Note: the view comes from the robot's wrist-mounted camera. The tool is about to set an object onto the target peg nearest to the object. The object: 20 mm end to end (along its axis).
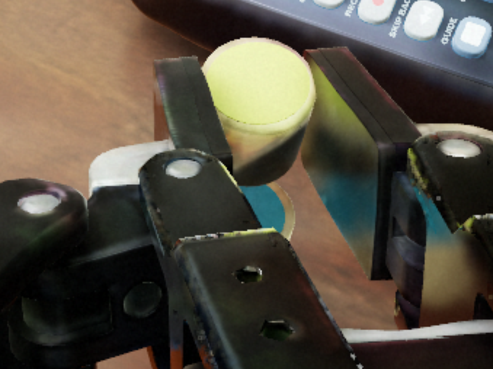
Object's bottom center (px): (244, 141)
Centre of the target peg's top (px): (244, 207)
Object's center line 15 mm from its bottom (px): (255, 96)
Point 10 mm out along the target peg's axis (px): (252, 172)
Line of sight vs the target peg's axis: 37 degrees
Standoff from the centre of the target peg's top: 9.8 mm
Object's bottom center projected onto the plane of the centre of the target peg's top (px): (236, 176)
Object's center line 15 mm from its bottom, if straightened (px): (257, 83)
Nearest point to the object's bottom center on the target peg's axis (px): (252, 173)

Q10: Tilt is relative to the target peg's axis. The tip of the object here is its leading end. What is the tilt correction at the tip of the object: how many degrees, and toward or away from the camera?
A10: 10° toward the camera

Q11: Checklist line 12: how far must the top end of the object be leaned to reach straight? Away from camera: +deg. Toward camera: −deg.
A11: 10°

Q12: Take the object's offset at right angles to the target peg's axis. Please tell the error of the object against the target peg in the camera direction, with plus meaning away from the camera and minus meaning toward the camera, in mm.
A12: +6.5 mm

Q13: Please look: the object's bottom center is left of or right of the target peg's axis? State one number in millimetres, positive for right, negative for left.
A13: -2.5
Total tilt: 10 degrees
